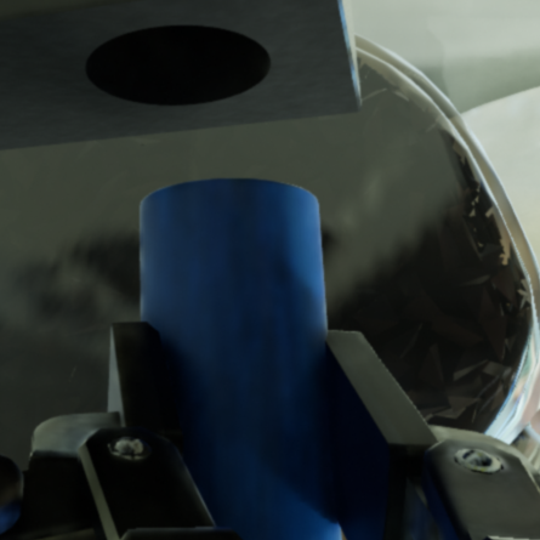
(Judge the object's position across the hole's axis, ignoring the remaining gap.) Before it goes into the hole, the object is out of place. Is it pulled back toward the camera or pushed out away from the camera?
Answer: Pushed out

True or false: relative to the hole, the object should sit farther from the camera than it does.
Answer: False

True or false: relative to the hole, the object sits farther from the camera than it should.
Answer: True

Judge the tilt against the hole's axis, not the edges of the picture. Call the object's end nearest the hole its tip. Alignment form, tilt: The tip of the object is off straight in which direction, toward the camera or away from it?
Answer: The tip is off straight by 2° toward the camera.

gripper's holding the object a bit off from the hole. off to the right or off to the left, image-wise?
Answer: to the right
